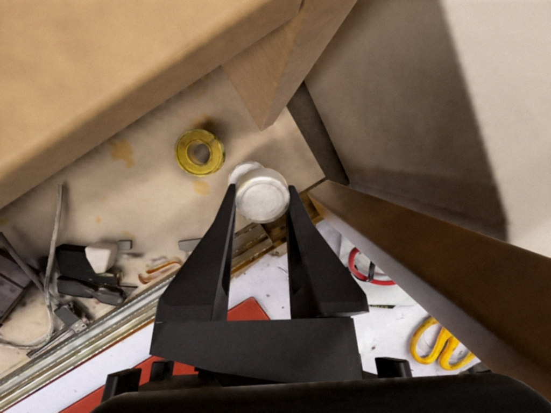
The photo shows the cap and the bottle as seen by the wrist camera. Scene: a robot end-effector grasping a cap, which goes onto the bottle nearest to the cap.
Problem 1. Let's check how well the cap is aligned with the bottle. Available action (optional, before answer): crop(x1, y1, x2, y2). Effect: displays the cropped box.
crop(210, 140, 320, 250)
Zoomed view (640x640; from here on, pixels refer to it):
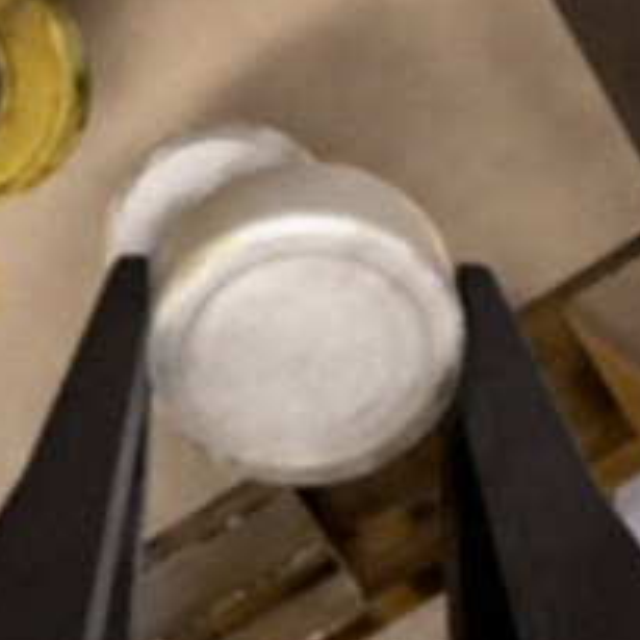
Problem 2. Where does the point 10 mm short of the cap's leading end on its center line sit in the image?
[305, 352]
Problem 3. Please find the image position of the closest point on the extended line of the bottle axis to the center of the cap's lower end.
[223, 264]
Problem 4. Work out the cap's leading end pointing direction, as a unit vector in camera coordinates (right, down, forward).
[-0.07, -0.58, 0.81]
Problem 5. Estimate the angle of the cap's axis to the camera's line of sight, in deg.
32°
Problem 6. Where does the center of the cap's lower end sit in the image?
[302, 298]
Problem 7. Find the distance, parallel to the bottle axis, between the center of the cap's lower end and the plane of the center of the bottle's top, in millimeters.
Hard to tell from nearly end-on: probably 0 to 13 mm. A side view would help.
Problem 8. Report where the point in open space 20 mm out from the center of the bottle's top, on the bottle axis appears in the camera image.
[220, 279]
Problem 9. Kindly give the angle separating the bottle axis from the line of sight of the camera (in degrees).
7°
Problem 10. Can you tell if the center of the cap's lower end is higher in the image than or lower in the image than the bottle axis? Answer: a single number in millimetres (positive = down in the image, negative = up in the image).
3.7
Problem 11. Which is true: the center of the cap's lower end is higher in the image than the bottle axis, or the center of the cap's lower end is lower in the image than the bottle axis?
Lower
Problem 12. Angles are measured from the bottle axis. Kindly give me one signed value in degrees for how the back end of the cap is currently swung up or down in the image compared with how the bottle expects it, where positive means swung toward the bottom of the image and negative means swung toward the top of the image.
+23°
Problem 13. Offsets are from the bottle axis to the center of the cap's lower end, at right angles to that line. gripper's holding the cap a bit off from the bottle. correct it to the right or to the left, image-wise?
to the left
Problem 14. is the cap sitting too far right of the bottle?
yes
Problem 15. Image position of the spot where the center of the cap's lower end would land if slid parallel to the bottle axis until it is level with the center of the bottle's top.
[299, 287]
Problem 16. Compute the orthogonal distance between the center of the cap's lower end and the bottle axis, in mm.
9.0 mm
